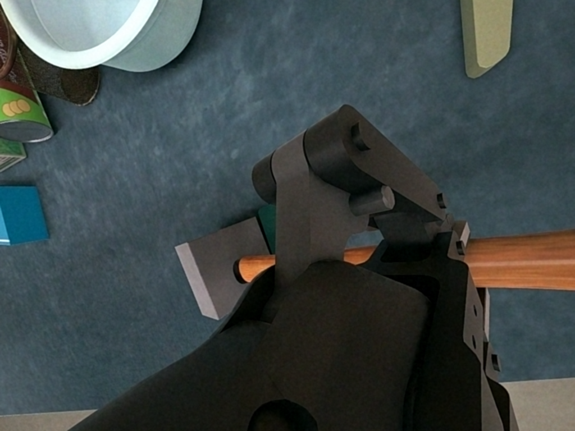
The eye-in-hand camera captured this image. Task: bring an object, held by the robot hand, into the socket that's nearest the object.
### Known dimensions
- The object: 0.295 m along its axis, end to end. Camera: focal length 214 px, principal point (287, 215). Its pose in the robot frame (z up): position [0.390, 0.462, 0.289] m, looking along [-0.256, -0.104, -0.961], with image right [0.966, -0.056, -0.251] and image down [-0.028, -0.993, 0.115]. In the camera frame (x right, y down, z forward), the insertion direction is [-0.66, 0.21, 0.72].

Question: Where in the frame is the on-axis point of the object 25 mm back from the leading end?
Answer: (260, 268)
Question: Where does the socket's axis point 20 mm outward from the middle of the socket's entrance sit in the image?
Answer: (251, 270)
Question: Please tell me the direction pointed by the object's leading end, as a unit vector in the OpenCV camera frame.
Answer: [-0.67, 0.20, 0.71]
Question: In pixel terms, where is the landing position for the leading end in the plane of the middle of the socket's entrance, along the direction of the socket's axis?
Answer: (240, 269)
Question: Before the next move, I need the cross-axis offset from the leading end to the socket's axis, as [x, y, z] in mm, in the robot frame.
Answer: [1.5, -2.6, -1.2]
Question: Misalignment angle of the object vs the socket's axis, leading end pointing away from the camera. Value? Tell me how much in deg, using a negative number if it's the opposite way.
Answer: -1
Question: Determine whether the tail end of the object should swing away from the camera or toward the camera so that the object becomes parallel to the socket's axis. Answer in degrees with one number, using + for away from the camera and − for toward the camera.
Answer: -1
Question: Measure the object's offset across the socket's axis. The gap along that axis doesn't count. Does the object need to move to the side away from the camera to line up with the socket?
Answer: Yes
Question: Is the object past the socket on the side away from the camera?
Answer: No
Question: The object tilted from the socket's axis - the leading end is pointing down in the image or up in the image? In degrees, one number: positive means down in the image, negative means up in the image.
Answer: -1
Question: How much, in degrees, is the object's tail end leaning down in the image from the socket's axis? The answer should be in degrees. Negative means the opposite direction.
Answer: 1
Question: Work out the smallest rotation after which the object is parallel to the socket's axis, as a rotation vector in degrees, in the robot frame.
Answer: [0, -1, 1]
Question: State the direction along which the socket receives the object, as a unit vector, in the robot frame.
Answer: [-0.83, -0.25, -0.50]
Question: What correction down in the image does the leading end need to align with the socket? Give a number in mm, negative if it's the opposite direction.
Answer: 2.2
